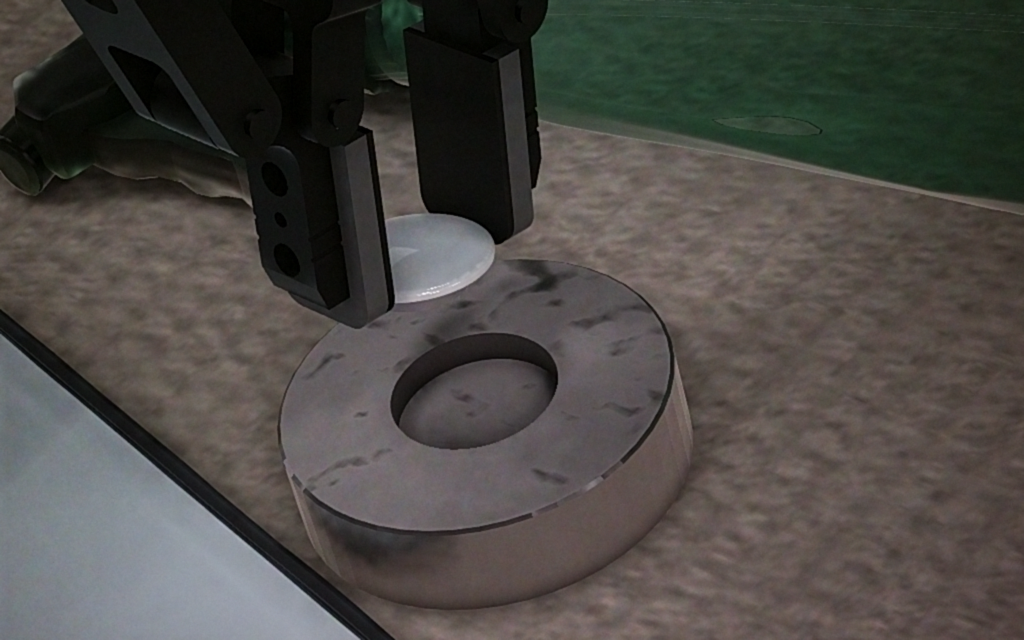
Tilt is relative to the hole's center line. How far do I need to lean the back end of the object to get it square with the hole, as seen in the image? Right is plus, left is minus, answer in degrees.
-6.7°

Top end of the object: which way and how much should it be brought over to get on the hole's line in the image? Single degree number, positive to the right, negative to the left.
-6.7°

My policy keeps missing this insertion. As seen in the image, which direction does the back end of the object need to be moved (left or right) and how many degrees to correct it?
Left, 6.7 degrees

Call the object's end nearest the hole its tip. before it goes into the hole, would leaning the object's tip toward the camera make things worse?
yes

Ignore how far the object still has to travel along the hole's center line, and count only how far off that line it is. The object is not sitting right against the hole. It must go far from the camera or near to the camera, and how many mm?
Near to the camera, by 14 mm.

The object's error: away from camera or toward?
Away from the camera.

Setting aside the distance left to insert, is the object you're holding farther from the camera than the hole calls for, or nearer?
Farther

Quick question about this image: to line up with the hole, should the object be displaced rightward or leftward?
It should be displaced rightward.

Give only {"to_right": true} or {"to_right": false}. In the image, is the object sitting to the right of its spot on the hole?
{"to_right": false}
